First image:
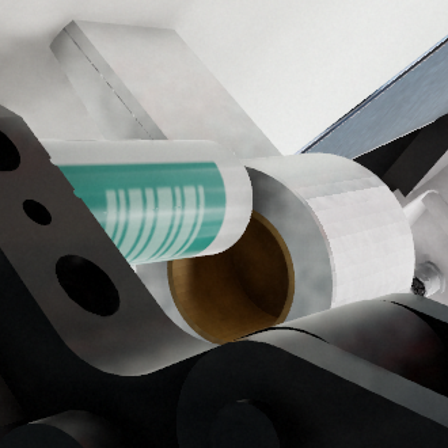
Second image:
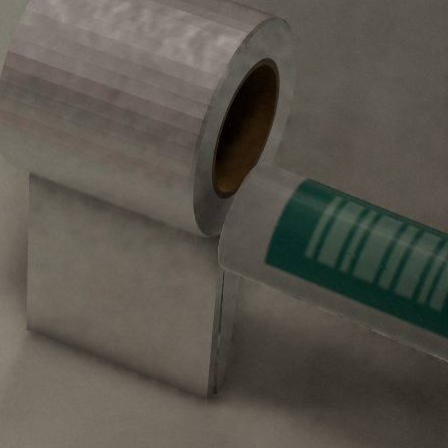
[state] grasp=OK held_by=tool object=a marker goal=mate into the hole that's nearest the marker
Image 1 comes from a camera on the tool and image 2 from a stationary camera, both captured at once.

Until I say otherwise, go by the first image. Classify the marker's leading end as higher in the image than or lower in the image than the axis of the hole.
higher
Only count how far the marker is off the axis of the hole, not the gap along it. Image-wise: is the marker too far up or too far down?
Too far up
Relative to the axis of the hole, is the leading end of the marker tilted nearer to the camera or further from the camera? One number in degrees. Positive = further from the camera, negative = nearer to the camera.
-3
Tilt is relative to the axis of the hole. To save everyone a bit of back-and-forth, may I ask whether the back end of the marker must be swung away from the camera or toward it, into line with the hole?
Toward
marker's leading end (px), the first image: (205, 197)
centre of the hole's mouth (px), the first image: (228, 275)
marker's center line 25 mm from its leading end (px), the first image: (100, 204)
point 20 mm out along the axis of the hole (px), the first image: (157, 294)
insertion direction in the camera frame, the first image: [0.57, 0.01, 0.82]
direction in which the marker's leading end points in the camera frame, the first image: [0.62, 0.05, 0.79]
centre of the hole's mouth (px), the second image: (246, 128)
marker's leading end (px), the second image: (242, 214)
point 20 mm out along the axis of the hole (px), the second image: (370, 172)
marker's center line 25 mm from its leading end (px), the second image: (398, 277)
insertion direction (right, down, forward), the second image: [-0.86, -0.31, 0.42]
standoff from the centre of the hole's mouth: 3.4 mm
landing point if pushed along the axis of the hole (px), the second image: (221, 206)
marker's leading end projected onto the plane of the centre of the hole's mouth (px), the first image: (216, 195)
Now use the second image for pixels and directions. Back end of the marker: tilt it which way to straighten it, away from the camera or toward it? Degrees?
Toward the camera, 3°
